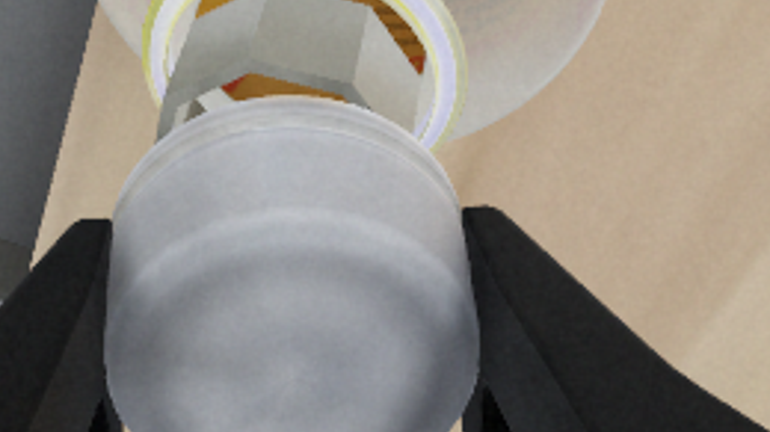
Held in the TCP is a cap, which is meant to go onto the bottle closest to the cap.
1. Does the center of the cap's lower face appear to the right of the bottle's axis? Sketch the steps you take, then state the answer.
Leading end at [287, 246], bottle at [276, 168]
Gap along the axis ≈ 9.5 mm
Pushed straight on, it lands at [304, 175]
Its miss has a component of 28.6 px to the right
Scale that way ≈ 11.16 px/mm
Offset = 28.6 / 11.16 = 2.6 mm
=> Yes
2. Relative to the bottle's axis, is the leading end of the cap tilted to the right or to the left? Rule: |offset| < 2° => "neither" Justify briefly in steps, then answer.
Leading end at [287, 246]
10 mm back along its center line: [290, 323]
If it were straight, that would be at [266, 332]
The difference has a component of 21.4 px to the right
At about 12.74 px/mm, that's 21.4 / 12.74 = 1.7 mm
Its back end leans asin(1.7 / 10) = 10° that way, so its leading end points to the left
=> Left
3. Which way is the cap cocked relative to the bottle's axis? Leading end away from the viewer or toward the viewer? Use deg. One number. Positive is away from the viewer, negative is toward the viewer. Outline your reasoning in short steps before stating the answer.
If it were straight, the cap would be seen about 44° from end-on
It's seen about 37° from end-on
Its back end leans 44 - 37 = 7° toward the viewer, so its leading end points away from the viewer
=> 7
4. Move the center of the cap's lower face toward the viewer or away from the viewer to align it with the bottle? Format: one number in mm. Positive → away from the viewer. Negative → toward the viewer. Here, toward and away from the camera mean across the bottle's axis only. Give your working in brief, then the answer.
Leading end at [287, 246], bottle at [276, 168]
Gap along the axis ≈ 9.5 mm
Pushed straight on, it lands at [304, 175]
Its miss has a component of 0.2 px away from the viewer
Scale that way ≈ 8.47 px/mm
Offset = 0.2 / 8.47 = 0.0 mm
=> 0.0
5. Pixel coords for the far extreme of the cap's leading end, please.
[256, 378]
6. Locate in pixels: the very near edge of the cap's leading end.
[321, 96]
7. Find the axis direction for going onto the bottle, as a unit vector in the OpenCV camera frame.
[0.16, -0.60, 0.79]
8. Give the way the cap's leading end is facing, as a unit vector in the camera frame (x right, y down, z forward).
[-0.03, -0.53, 0.85]
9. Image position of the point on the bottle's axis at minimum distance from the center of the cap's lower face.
[257, 238]
